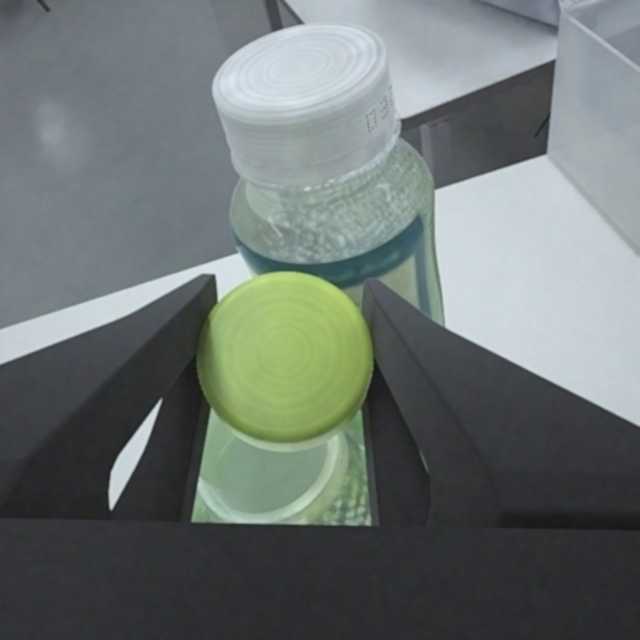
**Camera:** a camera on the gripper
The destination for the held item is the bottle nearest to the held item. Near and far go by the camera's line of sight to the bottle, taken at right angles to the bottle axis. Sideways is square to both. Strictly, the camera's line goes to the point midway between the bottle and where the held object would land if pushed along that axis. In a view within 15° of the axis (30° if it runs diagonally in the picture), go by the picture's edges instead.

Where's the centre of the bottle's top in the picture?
(249, 425)

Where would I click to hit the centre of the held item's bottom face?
(287, 368)

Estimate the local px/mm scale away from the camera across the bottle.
4.4

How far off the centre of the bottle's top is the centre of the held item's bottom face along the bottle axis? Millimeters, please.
8 mm

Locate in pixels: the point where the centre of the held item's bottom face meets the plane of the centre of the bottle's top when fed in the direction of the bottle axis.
(296, 390)

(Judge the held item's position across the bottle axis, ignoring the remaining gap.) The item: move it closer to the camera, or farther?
Closer

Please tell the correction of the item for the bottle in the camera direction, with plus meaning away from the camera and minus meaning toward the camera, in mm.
-2 mm

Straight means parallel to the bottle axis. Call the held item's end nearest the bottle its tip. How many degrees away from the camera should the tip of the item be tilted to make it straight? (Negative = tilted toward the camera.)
-25°

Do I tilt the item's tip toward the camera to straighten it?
Yes.

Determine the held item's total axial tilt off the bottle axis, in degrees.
25
